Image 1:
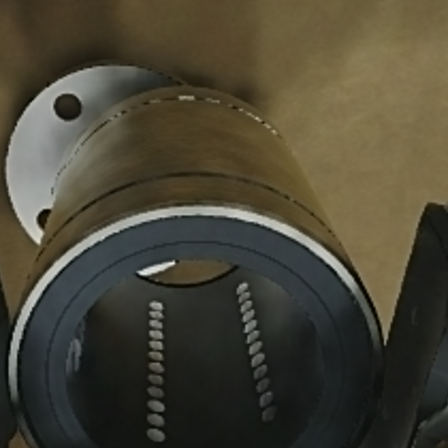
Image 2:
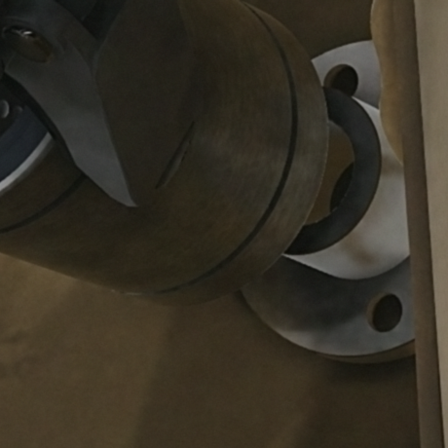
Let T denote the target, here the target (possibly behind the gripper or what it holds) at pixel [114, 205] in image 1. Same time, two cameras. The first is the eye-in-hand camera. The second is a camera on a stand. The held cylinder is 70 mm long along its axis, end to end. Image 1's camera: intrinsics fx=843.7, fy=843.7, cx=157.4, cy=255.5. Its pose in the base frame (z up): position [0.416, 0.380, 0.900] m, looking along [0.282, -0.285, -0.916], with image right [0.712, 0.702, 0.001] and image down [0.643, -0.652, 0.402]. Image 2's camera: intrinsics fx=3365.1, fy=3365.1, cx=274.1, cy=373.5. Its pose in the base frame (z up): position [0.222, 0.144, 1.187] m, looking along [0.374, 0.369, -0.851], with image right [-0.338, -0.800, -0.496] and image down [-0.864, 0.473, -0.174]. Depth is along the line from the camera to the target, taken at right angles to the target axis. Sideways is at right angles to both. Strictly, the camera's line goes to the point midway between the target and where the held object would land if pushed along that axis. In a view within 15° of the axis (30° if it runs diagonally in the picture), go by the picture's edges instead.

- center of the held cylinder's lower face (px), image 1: (181, 206)
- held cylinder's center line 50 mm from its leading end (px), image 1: (189, 314)
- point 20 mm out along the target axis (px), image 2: (241, 141)
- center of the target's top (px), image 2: (303, 170)
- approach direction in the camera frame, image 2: [0.50, 0.17, 0.85]

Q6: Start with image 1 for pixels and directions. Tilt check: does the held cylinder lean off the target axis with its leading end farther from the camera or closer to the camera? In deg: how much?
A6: farther, 1 degree
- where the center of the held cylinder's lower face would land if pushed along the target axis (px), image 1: (180, 190)
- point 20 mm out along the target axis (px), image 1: (109, 239)
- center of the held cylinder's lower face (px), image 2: (193, 152)

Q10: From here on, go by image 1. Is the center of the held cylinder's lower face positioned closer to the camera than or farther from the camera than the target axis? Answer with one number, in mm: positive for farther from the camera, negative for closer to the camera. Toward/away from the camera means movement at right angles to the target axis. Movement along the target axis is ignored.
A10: -3.9

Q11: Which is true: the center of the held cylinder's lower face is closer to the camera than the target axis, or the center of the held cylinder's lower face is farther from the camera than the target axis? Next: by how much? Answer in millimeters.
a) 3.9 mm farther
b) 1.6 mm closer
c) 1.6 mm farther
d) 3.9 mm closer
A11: d
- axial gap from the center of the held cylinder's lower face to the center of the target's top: 10.2 mm
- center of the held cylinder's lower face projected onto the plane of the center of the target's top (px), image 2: (224, 166)
